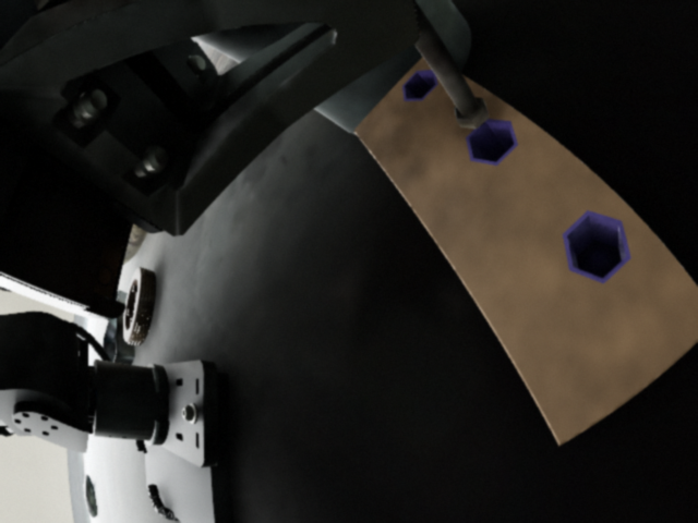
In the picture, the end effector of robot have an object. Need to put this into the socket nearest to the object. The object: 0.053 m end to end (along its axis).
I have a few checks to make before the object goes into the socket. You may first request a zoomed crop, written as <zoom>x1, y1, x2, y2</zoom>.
<zoom>370, 0, 570, 200</zoom>
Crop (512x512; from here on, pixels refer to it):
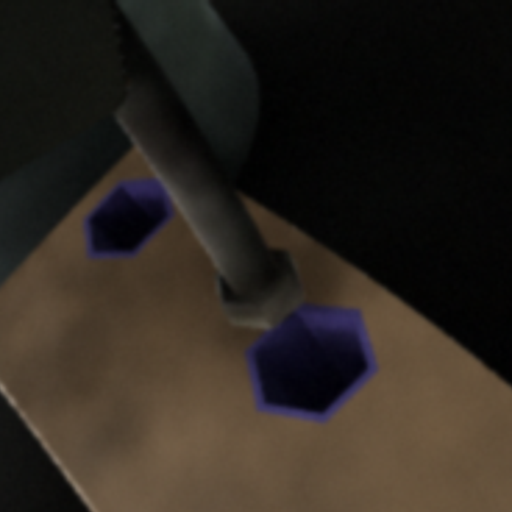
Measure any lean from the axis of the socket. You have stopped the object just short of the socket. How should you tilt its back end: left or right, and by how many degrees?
Left, 6°
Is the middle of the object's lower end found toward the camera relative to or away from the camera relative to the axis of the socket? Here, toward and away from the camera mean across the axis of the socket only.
away
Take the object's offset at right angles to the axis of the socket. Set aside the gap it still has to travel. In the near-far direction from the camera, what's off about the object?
It's too far from the camera.
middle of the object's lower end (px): [267, 299]
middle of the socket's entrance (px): [309, 359]
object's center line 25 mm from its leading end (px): [158, 122]
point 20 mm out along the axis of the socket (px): [214, 238]
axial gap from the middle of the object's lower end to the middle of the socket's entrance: 3 mm
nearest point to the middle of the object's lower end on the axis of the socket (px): [296, 343]
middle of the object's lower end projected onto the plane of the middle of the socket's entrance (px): [280, 316]
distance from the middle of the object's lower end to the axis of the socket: 7 mm
